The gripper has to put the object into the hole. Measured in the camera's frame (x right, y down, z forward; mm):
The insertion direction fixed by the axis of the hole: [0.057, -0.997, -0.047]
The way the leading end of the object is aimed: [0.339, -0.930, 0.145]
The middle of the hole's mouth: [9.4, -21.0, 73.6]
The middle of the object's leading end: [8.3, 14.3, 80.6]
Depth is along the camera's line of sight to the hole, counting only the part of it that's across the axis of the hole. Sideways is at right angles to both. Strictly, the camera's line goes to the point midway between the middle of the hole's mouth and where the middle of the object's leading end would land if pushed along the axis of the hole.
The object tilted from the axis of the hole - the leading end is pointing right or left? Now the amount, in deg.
right, 15 degrees

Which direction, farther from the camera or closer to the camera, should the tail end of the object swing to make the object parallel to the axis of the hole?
farther

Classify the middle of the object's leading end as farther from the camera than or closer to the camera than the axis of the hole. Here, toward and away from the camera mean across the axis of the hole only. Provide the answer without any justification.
farther
